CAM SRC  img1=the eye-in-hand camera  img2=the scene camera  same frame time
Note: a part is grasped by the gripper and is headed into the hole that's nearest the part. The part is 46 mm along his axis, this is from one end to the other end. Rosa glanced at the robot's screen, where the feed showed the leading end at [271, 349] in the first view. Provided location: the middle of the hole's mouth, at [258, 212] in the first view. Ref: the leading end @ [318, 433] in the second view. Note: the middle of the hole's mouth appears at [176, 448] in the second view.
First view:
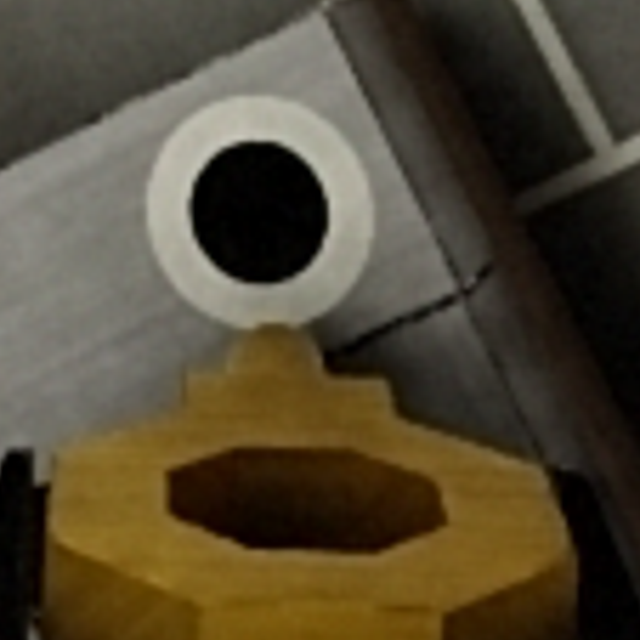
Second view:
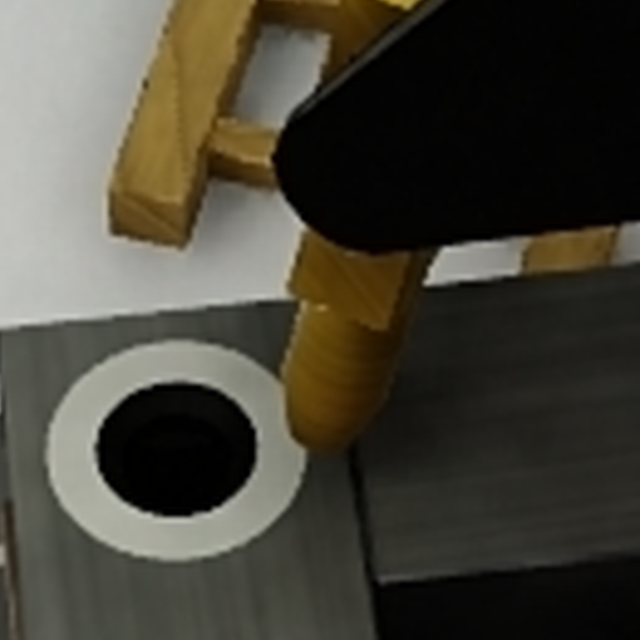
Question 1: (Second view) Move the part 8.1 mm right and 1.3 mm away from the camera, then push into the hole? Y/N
No. That move goes the wrong way. Swing the part's rear end 12.1° left and 12.6° towards the camera, pivoting on its leading end. Move the part 8.1 mm left and 1.3 mm away from the camera. Then push it straight in.
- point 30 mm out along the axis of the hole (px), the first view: [127, 291]
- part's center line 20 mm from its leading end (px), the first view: [289, 465]
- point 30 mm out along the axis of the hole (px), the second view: [164, 118]
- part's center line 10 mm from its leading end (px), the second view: [359, 302]
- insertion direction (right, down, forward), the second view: [0.09, 0.46, 0.88]
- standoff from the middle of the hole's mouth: 3.4 mm
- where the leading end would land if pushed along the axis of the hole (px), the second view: [317, 465]
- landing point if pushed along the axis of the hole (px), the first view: [283, 339]
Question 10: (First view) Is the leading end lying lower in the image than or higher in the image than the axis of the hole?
lower
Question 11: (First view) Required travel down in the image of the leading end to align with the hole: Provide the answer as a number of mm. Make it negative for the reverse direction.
-8.0
